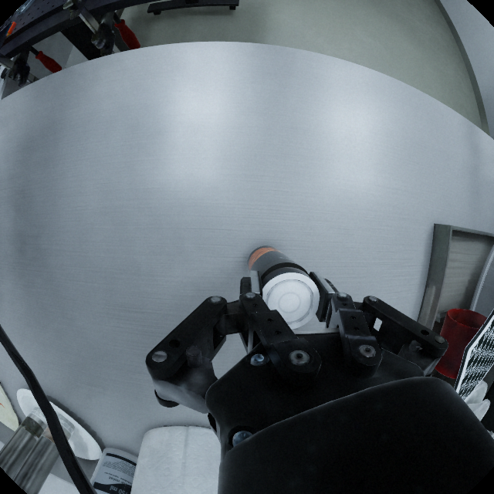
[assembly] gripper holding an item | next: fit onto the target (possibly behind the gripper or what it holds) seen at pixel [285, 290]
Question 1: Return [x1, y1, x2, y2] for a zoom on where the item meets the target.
[220, 220, 340, 340]
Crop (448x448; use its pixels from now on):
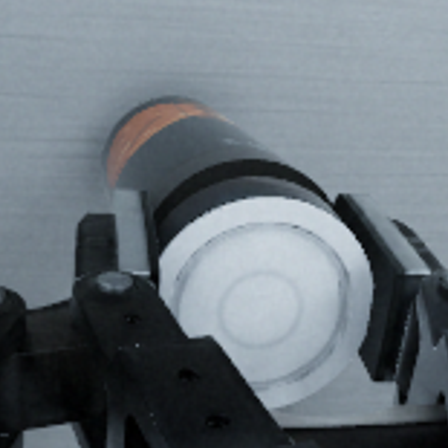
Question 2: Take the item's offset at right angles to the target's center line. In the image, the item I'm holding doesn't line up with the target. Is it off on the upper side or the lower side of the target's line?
lower
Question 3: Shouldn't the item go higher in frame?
Yes
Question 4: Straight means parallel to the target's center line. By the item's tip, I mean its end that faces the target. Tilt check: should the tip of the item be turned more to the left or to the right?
left
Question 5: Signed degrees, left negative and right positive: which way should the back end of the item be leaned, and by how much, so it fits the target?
+4.2°
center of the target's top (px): [243, 264]
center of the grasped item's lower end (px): [248, 282]
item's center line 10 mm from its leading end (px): [258, 304]
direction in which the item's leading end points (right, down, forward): [0.00, -0.19, 0.98]
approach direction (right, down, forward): [-0.08, -0.15, 0.99]
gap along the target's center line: 3 mm
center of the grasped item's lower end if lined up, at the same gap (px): [247, 270]
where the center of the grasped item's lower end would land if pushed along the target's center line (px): [244, 276]
